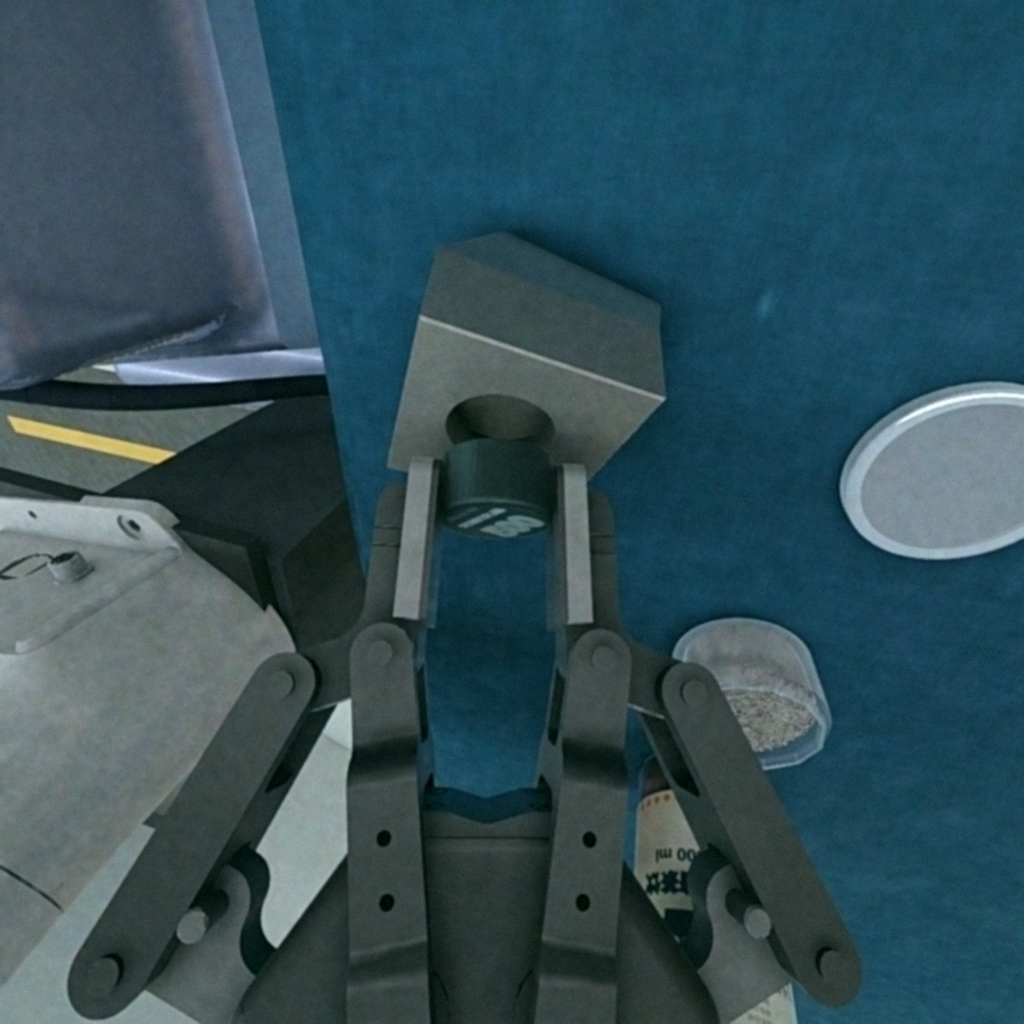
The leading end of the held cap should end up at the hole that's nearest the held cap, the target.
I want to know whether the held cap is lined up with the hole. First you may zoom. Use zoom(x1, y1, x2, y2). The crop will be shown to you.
zoom(380, 370, 620, 610)
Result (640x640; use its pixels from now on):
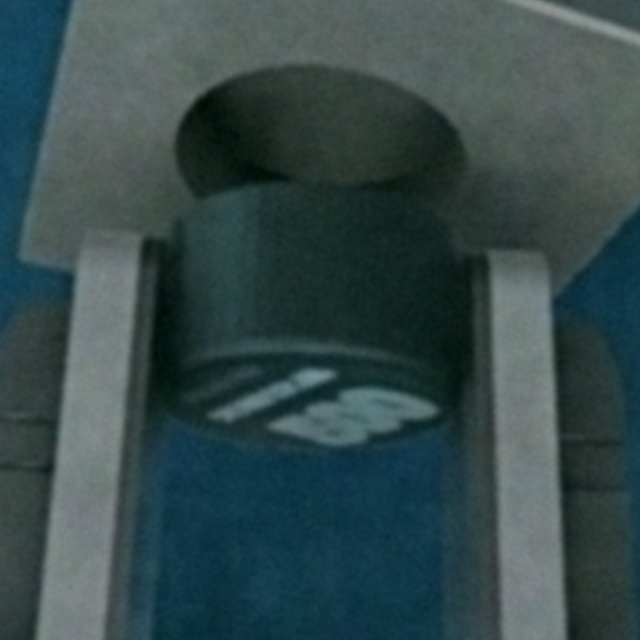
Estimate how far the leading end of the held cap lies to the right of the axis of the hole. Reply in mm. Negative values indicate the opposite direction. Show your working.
Leading end at (313, 252), hole at (321, 168)
Gap along the axis ≈ 9.9 mm
Pushed straight in, it lands at (323, 168)
Its miss has a component of 2.0 px to the right
Scale that way ≈ 10.2 px/mm
Offset = 2.0 / 10.2 = 0.2 mm
So: 0.2
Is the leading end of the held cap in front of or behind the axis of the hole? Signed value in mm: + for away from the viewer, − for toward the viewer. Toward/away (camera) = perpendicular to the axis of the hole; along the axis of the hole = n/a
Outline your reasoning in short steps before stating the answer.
Leading end at (313, 252), hole at (321, 168)
Gap along the axis ≈ 9.9 mm
Pushed straight in, it lands at (323, 168)
Its miss has a component of 0.3 px away from the viewer
Scale that way ≈ 6.38 px/mm
Offset = 0.3 / 6.38 = 0.0 mm
So: 0.0
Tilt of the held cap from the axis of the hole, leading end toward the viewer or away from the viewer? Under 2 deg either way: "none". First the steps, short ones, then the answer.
Leading end at (313, 252)
10 mm back along its center line: (310, 350)
If it were straight, that would be at (303, 342)
The difference has a component of 8.3 px away from the viewer
At about 5.52 px/mm, that's 8.3 / 5.52 = 1.5 mm
Its back end leans asin(1.5 / 10) = 9° that way, so its leading end points toward the viewer
So: toward
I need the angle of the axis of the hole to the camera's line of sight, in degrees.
52
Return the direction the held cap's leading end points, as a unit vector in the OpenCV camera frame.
[0.02, -0.94, 0.34]
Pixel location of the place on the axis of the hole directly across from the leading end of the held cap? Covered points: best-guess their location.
(311, 251)
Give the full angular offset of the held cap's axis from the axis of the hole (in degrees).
10
